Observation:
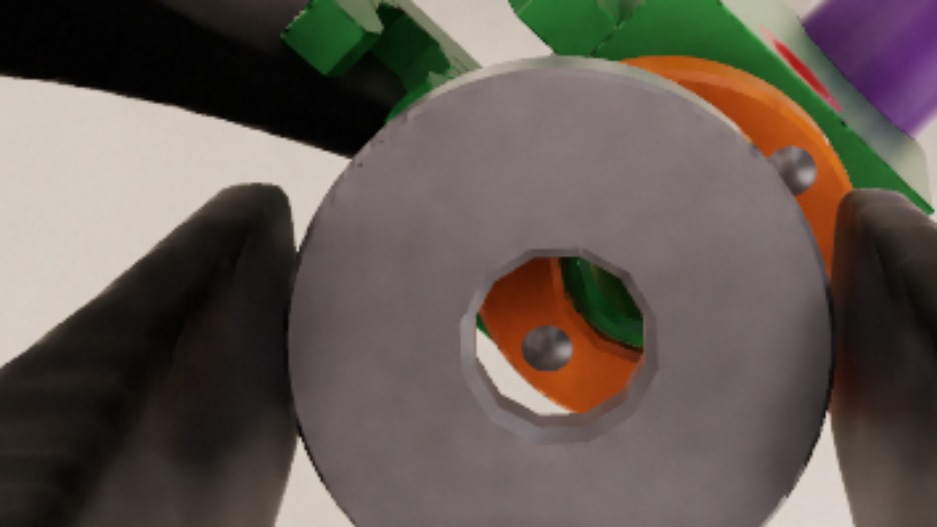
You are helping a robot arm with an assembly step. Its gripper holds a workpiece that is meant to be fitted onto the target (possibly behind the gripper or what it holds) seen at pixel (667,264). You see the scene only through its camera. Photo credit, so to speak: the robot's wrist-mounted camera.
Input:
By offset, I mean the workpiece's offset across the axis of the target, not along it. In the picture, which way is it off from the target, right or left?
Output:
left
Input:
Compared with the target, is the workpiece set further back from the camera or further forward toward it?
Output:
Further forward
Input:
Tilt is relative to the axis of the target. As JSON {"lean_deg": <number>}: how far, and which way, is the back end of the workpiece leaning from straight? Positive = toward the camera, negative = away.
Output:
{"lean_deg": 11}
